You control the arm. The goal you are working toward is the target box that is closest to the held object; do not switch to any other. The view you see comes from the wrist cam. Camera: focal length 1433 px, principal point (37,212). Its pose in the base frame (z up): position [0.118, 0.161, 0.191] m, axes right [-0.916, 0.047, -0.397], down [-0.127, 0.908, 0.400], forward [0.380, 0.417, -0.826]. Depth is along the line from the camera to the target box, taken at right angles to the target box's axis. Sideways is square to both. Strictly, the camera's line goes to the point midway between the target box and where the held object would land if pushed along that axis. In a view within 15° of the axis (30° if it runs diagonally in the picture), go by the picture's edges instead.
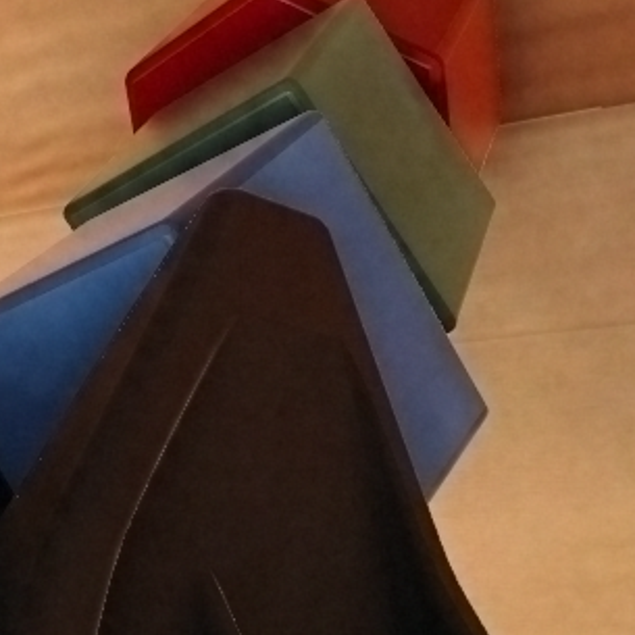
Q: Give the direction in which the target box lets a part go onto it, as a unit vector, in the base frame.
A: [0.00, 0.00, -1.00]

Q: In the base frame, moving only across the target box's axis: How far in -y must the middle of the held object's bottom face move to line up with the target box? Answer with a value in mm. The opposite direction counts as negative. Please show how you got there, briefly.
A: Move right ≈ -4.3 mm, along [-0.90, 0.43, 0.00]
Move away from the camera ≈ 2.4 mm, along [0.43, 0.90, 0.00]
y: -4.3 × 0.43 + 2.4 × 0.9 = 0.3 mm
Answer: -0.3

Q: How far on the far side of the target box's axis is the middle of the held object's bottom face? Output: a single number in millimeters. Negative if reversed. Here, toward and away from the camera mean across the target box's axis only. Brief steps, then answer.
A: Leading end at (278,310), target box at (248,270)
Gap along the axis ≈ 7.5 mm
Pushed straight on, it lands at (298,275)
Its miss has a component of 21.6 px towards the camera
Scale that way ≈ 8.97 px/mm
Offset = 21.6 / 8.97 = 2.4 mm
Answer: -2.4

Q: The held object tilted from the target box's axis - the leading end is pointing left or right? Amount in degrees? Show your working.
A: Leading end at (278,310)
10 mm back along its center line: (229,357)
If it were straight, that would be at (247,364)
The difference has a component of 18.4 px left
At about 11.85 px/mm, that's 18.4 / 11.85 = 1.6 mm
Its back end leans asin(1.6 / 10) = 9° that way, so its leading end points right
Answer: 9 degrees right

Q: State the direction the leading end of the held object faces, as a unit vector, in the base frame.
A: [-0.16, 0.02, -0.99]

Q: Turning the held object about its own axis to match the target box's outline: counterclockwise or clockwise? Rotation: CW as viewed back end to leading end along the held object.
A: counterclockwise

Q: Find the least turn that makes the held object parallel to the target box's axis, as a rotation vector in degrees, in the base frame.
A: [-1, -9, 0]
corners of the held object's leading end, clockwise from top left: (85,220), (322,102), (497,412), (239,489)
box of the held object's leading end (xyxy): [85, 102, 497, 489]
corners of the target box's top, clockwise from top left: (53,213), (289,75), (461,333), (212,439)
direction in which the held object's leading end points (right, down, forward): [0.54, -0.35, 0.76]
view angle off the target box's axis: 31 degrees
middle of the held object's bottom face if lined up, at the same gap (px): (226,305)
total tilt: 9 degrees
